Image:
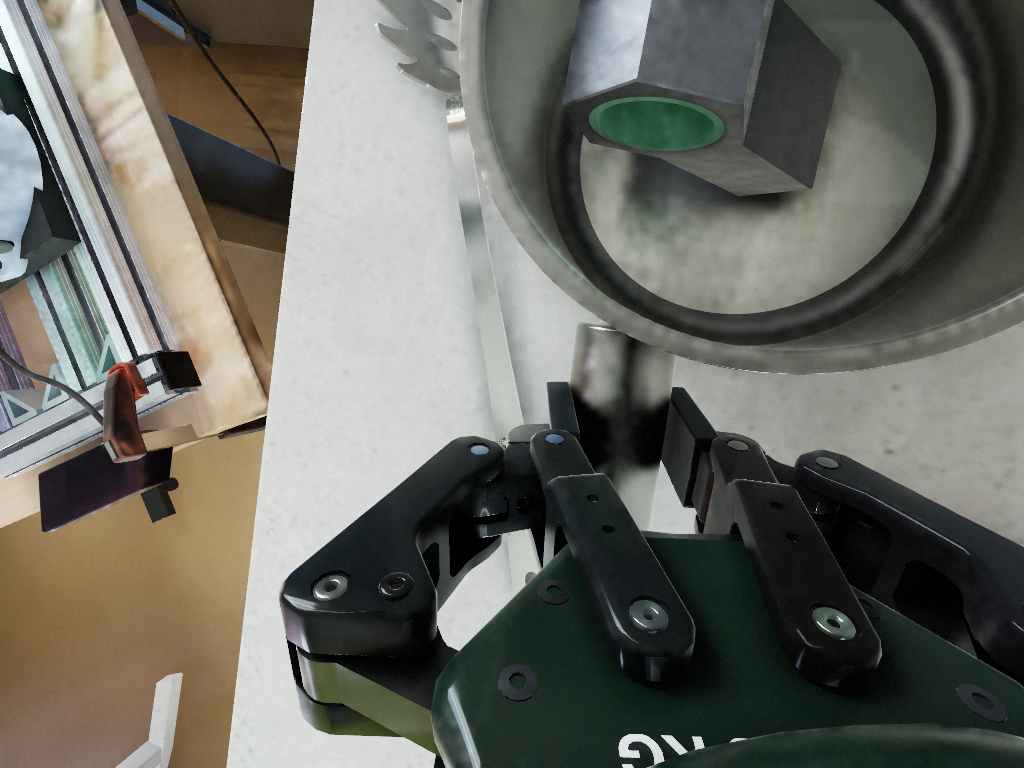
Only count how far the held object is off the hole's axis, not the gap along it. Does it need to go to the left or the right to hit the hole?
left
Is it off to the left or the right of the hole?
right
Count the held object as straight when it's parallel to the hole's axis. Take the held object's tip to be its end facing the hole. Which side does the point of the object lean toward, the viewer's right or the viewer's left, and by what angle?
The viewer's left, 3°
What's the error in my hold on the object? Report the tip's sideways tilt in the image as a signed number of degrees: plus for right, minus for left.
-3°
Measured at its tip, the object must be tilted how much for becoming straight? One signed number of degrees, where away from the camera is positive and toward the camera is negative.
+4°
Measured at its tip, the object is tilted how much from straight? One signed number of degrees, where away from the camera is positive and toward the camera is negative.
-4°
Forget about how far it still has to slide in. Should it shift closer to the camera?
No
